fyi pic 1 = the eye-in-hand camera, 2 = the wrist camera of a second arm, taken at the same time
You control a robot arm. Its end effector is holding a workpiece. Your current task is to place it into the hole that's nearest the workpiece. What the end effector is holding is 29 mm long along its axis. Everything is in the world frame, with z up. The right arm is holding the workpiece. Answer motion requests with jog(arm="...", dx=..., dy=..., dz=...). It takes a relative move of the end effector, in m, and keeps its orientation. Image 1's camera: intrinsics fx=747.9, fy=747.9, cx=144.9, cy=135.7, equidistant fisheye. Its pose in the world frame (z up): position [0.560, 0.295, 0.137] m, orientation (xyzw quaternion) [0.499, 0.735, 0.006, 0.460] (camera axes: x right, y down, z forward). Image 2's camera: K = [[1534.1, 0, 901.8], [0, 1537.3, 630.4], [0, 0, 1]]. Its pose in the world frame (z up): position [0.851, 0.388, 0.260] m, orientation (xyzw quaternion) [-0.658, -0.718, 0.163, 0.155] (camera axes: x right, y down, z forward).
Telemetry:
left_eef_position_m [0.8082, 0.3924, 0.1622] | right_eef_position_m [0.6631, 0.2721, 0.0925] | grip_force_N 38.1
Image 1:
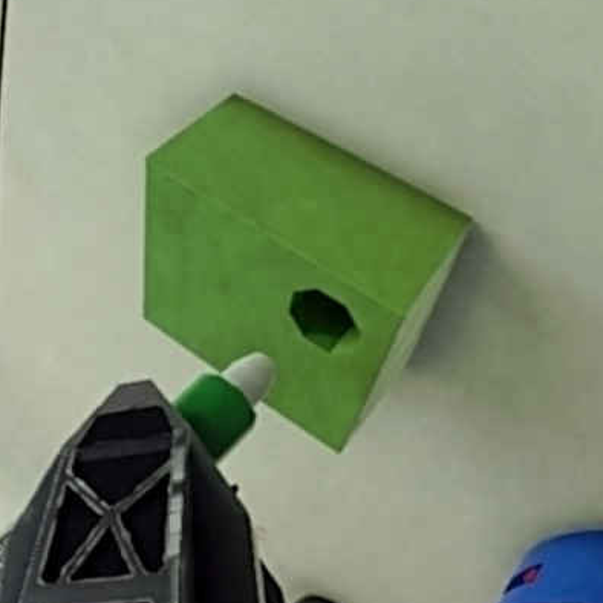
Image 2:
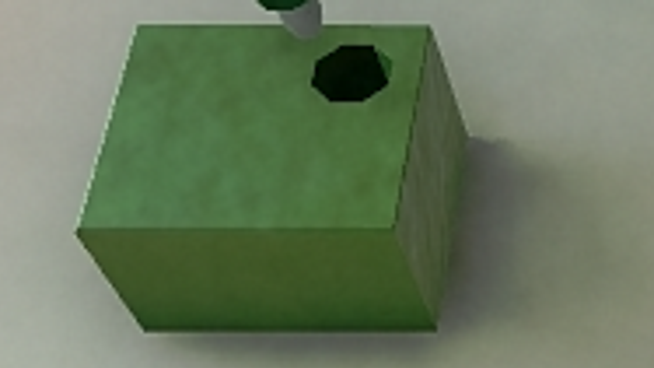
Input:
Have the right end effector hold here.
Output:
jog(arm="right", dx=0.0000, dy=0.0000, dz=0.0000)

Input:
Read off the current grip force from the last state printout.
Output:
38.1 N
